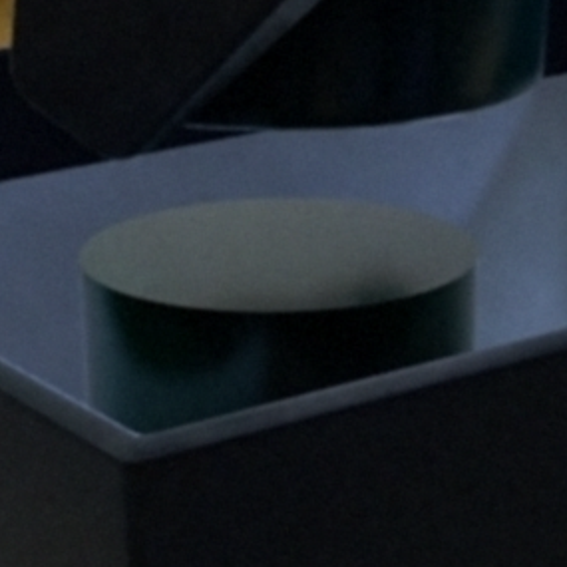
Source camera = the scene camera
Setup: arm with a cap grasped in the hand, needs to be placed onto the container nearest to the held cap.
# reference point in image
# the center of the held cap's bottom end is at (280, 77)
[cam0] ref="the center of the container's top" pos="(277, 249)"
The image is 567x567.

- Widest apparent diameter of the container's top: 401 px
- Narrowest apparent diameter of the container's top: 112 px
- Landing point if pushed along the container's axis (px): (282, 236)
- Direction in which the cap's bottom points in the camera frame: [0.02, 0.94, 0.35]
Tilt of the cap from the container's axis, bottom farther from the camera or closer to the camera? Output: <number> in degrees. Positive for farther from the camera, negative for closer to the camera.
-1
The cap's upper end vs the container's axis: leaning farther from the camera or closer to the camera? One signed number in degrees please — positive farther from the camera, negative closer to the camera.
1
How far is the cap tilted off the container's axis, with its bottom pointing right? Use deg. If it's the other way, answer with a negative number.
-1
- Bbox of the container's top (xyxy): [78, 198, 479, 311]
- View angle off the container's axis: 74 deg
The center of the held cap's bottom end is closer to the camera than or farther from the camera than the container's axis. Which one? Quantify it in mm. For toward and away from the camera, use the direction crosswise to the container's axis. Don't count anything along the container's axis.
Farther, 3.6 mm
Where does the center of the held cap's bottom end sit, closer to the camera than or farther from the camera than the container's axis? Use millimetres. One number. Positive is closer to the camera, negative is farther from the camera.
-3.6
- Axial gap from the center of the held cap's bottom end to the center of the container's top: 12.7 mm
